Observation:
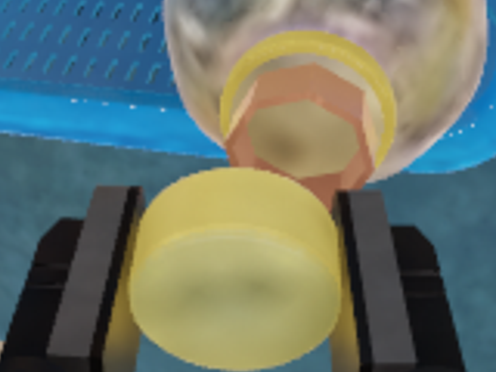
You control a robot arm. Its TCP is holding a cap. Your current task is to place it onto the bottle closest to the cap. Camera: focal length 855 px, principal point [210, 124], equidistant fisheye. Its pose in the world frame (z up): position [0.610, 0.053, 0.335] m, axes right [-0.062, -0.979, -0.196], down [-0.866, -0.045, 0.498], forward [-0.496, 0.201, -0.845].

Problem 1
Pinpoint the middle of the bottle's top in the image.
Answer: [299, 157]
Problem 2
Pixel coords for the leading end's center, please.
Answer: [238, 240]
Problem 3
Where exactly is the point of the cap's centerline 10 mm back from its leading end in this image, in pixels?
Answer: [235, 290]
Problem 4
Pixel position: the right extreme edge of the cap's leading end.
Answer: [335, 253]
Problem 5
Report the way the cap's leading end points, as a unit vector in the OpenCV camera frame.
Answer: [0.07, -0.59, 0.80]
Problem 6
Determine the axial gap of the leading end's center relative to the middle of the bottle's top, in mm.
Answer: 15.2 mm
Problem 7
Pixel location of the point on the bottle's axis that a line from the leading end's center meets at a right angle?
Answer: [287, 214]
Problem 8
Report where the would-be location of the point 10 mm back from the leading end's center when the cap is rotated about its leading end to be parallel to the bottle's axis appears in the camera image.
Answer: [225, 284]
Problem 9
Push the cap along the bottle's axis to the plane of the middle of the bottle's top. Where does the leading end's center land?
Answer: [254, 183]
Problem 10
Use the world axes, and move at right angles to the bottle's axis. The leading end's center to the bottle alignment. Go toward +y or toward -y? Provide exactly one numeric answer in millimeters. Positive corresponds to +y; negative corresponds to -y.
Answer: -7.3
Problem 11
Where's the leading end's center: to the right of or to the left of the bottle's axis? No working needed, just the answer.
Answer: left
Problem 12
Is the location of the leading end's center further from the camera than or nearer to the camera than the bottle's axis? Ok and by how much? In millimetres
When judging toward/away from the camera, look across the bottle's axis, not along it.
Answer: further, 6.7 mm
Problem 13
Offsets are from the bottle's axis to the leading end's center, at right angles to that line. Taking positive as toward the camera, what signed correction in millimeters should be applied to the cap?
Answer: +6.7 mm
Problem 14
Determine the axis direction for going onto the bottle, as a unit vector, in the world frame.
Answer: [0.00, 0.00, -1.00]
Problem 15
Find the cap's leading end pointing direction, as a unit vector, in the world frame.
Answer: [0.11, 0.12, -0.99]
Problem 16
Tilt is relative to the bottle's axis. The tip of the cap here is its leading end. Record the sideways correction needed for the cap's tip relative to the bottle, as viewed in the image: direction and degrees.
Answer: Right, 8°
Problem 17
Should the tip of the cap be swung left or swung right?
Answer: It should be swung right.
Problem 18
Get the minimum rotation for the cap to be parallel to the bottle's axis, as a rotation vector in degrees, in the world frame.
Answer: [-7, 6, 0]
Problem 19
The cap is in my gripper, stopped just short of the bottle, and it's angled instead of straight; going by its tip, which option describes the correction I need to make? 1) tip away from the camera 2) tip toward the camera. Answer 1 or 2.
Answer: 1
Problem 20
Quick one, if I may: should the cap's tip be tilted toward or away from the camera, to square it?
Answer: Away
